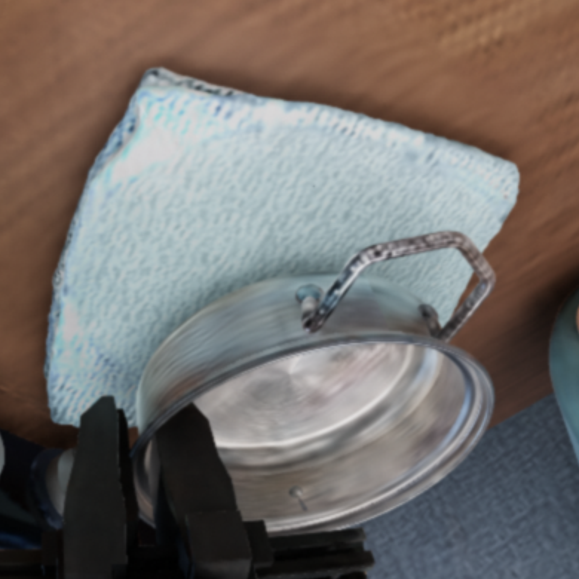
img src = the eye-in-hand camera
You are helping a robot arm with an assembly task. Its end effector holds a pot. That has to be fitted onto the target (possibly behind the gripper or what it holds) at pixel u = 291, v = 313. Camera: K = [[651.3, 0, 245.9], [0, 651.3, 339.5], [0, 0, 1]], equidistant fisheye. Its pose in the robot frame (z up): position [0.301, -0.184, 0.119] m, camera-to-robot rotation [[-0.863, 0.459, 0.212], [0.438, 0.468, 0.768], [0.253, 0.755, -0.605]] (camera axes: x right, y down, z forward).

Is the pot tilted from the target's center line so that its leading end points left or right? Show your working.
Leading end at (288, 372)
30 mm back along its center line: (314, 459)
If it were straight, that would be at (321, 459)
The difference has a component of 5.8 px left
At about 3.74 px/mm, that's 5.8 / 3.74 = 1.6 mm
Its back end leans asin(1.6 / 30) = 3° that way, so its leading end points right
Final answer: Right
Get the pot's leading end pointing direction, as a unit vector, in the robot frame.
[-0.04, 0.05, -1.00]
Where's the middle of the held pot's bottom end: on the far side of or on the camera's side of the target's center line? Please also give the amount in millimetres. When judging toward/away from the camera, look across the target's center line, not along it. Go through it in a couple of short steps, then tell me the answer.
Leading end at (288, 372), target at (291, 313)
Gap along the axis ≈ 7.5 mm
Pushed straight on, it lands at (281, 352)
Its miss has a component of 33.2 px away from the camera
Scale that way ≈ 2.06 px/mm
Offset = 33.2 / 2.06 = 16.1 mm
Final answer: Far side, 16.1 mm
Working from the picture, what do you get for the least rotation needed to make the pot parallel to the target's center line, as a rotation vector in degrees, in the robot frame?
[-3, -2, 0]
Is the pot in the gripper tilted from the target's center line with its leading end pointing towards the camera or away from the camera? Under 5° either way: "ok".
ok
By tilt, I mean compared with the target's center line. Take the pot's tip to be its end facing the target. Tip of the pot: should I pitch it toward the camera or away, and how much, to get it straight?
Toward, 2°
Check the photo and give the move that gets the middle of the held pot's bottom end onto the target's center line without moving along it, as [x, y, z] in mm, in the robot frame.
[-9.7, -14.6, 0.0]
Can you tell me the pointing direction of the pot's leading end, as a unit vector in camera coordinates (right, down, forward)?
[-0.19, -0.75, 0.63]
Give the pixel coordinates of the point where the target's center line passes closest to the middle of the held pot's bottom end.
(299, 333)
